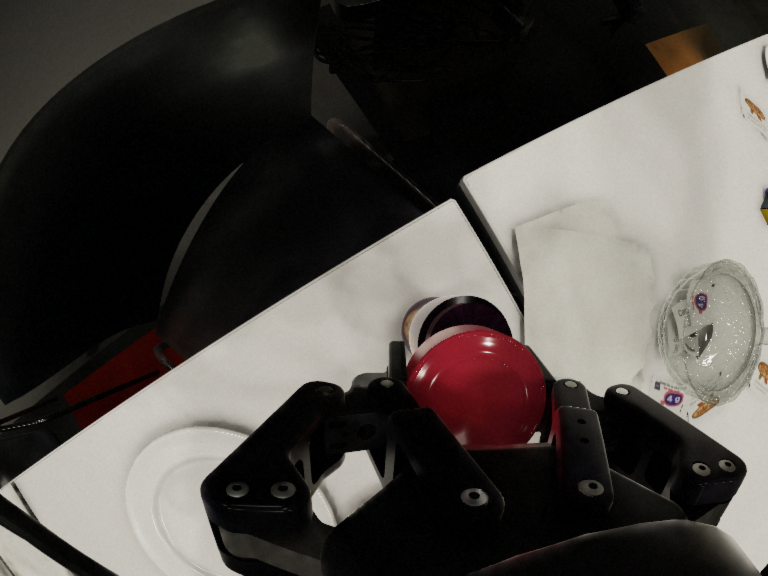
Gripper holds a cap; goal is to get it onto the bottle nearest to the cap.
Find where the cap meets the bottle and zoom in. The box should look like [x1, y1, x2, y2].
[290, 230, 570, 510]
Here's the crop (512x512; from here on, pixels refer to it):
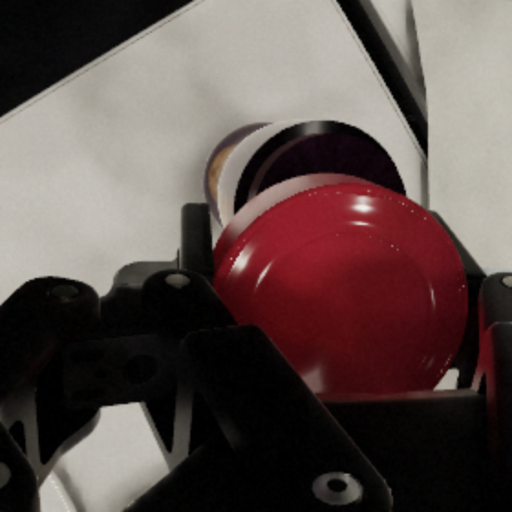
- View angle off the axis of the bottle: 17°
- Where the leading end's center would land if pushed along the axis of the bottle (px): (288, 259)
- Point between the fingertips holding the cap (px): (306, 240)
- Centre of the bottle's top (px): (332, 214)
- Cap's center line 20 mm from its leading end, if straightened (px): (349, 313)
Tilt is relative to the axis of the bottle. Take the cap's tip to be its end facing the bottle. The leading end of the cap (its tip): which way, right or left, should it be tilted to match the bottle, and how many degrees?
Left, 4°
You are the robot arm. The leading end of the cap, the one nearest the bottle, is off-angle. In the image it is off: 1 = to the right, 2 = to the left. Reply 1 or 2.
1
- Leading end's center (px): (322, 289)
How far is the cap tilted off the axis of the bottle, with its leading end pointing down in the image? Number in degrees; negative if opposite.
-2
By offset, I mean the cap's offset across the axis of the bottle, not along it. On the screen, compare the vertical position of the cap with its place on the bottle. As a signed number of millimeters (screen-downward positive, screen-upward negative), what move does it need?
-11.6 mm
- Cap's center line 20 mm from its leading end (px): (342, 316)
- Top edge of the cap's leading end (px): (325, 172)
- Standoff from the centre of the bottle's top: 3.53 cm
